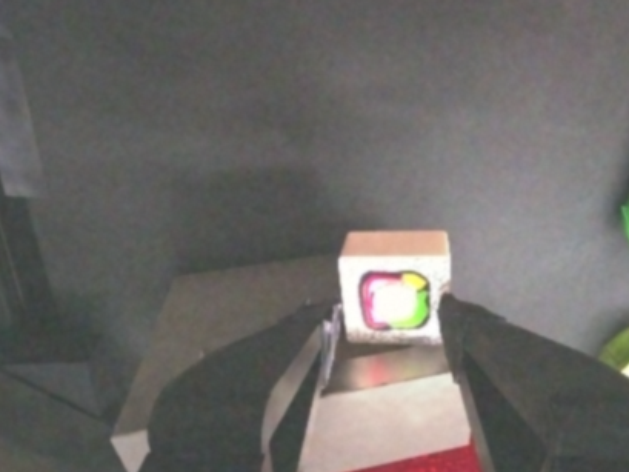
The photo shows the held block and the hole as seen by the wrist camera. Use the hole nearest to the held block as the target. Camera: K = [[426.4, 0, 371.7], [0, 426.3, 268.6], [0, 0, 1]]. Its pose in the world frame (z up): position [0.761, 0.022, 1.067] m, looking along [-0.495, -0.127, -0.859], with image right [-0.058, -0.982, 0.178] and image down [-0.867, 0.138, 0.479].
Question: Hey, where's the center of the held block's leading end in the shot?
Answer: (397, 327)
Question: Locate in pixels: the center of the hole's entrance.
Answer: (369, 334)
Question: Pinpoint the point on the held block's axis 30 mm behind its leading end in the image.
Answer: (396, 259)
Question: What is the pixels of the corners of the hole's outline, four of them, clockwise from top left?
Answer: (316, 325), (409, 309), (427, 345), (322, 364)
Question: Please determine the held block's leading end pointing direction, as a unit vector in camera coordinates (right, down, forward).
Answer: [0.05, 0.87, 0.49]
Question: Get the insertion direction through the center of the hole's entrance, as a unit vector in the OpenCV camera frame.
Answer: [0.06, 0.87, 0.50]
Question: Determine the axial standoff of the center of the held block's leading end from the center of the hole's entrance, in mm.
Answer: 2 mm
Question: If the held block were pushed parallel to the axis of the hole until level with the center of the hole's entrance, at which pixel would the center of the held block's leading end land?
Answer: (398, 330)
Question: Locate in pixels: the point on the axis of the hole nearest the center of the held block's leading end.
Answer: (369, 331)
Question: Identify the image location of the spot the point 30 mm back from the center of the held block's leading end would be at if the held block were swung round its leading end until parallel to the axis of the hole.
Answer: (395, 259)
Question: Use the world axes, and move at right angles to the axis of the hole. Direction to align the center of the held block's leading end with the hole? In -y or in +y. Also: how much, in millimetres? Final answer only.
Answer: +y, 11 mm
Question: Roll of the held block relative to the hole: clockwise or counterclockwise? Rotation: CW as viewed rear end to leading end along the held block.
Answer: Clockwise
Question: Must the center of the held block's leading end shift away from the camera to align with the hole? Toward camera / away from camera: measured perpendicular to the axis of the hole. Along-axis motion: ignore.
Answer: No
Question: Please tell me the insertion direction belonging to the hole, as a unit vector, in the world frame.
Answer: [-1.00, 0.00, 0.00]
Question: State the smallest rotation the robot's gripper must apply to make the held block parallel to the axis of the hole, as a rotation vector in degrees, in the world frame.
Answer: [0, -1, 1]
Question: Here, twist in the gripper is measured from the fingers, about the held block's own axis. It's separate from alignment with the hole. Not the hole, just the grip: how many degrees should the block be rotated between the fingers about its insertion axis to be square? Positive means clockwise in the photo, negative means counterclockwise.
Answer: -6°
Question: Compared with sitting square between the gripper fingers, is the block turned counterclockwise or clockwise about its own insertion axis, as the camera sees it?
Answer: Clockwise
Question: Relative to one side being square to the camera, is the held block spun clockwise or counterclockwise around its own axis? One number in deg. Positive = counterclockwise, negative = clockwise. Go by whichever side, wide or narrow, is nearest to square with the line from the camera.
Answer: -4
